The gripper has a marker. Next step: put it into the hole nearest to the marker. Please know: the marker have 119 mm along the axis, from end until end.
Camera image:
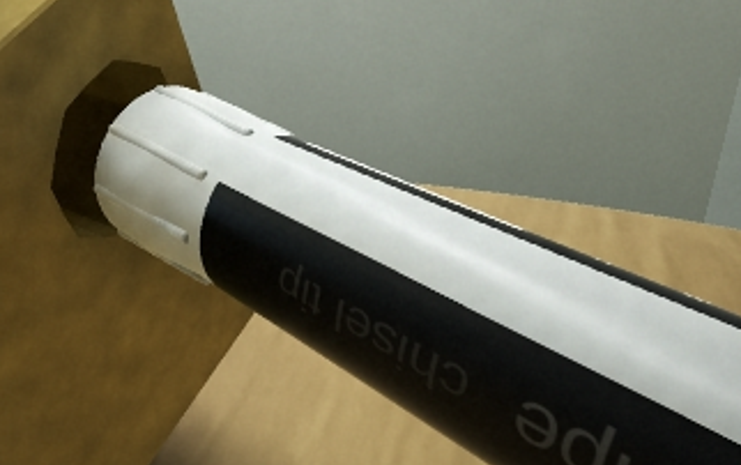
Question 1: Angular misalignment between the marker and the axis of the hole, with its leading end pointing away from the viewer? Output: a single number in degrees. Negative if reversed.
10
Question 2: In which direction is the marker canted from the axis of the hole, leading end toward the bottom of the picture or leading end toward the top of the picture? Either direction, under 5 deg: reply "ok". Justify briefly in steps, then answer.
Leading end at [158, 161]
50 mm back along its center line: [576, 379]
If it were straight, that would be at [633, 310]
The difference has a component of 79.3 px toward the bottom of the picture
At about 13.01 px/mm, that's 79.3 / 13.01 = 6.1 mm
Its rear end leans asin(6.1 / 50) = 7° that way, so its leading end points toward the top of the picture
Answer: up
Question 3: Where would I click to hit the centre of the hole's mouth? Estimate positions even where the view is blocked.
[120, 150]
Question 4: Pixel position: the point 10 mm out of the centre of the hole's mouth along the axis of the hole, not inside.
[182, 170]
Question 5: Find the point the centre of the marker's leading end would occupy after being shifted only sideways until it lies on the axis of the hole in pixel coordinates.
[160, 163]
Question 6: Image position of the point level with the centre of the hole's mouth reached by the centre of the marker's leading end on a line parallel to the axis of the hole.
[118, 148]
